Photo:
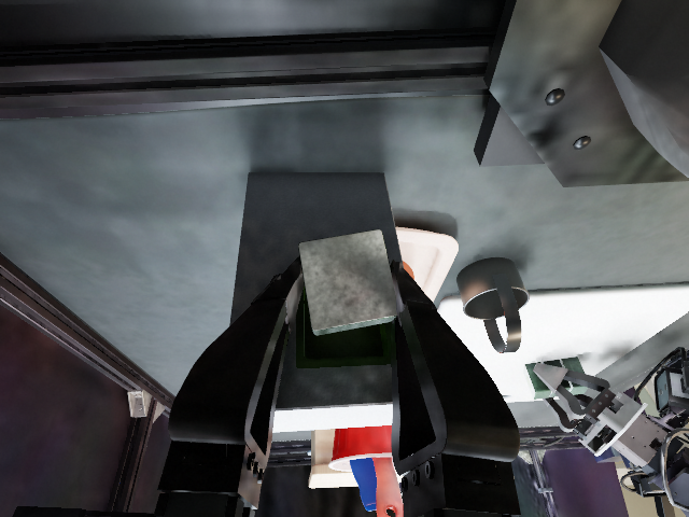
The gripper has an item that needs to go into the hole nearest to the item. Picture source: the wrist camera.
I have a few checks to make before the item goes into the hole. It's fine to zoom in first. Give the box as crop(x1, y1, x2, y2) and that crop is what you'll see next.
crop(240, 220, 440, 420)
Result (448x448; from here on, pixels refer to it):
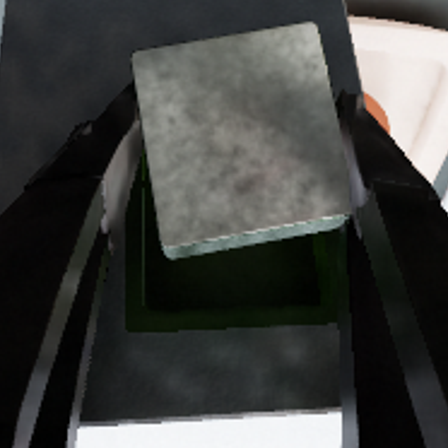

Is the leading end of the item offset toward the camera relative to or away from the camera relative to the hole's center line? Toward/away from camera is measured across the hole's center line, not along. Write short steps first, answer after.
Leading end at [237, 153], hole at [232, 220]
Gap along the axis ≈ 9.1 mm
Pushed straight in, it lands at [234, 176]
Its miss has a component of 43.9 px away from the camera
Scale that way ≈ 4.13 px/mm
Offset = 43.9 / 4.13 = 10.6 mm
Final answer: Away

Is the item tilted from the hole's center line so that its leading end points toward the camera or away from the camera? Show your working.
If it were straight, the item would be seen about 33° from end-on
It's seen about 12° from end-on
Its tail end leans 33 - 12 = 21° toward the camera, so its leading end points away from the camera
Final answer: Away

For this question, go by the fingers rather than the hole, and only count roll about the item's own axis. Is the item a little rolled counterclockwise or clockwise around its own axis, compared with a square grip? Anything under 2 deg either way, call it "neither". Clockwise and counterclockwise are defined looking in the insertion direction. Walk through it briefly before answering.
Across its leading end, its midline runs from [150, 169] to [322, 138]
Square in the fingers, that would run from [149, 148] to [324, 158]
So it's rolled about 14° counterclockwise
Final answer: Counterclockwise

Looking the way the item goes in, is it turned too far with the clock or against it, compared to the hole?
Against it

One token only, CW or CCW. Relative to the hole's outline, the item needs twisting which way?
CW

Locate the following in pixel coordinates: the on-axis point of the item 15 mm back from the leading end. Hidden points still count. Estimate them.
[240, 137]

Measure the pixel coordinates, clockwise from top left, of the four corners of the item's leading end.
[136, 82], [304, 54], [342, 227], [165, 261]

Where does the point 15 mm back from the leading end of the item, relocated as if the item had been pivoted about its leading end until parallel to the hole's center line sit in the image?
[242, 111]
